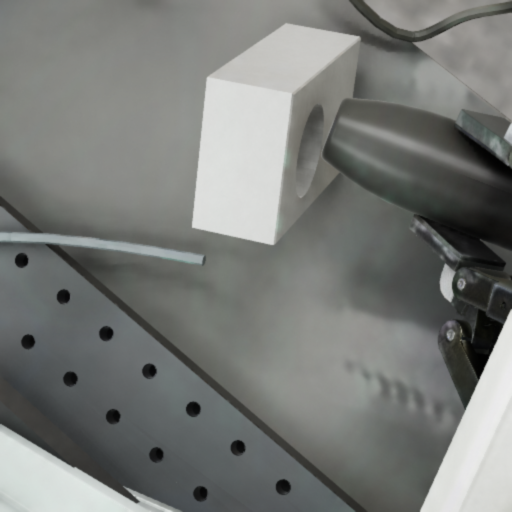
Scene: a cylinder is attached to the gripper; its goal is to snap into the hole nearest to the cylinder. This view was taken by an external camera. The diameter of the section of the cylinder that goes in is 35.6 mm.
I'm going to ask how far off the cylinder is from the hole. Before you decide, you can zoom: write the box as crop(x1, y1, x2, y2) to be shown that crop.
crop(212, 0, 512, 300)
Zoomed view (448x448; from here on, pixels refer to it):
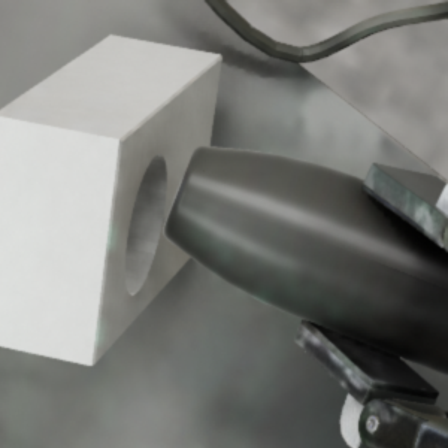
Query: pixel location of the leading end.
(177, 189)
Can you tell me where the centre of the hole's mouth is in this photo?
(146, 224)
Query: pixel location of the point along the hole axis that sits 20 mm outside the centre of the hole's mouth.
(220, 239)
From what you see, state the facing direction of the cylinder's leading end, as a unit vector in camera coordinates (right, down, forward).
[-0.93, -0.36, 0.00]
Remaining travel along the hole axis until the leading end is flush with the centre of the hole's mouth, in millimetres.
7 mm
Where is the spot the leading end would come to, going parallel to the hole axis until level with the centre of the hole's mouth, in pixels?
(150, 184)
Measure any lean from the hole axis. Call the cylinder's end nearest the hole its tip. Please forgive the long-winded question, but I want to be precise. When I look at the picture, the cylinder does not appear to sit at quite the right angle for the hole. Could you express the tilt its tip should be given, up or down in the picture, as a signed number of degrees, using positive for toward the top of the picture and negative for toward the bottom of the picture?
-9.8°
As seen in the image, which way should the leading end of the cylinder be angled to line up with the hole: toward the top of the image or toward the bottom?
bottom
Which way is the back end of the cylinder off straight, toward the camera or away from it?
Away from the camera, by 13.3°.
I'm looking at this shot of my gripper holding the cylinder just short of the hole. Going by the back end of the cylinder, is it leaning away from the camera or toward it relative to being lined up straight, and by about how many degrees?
Away from the camera, 13.3°
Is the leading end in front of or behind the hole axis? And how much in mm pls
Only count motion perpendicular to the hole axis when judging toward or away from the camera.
5 mm in front
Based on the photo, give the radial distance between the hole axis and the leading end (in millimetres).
12
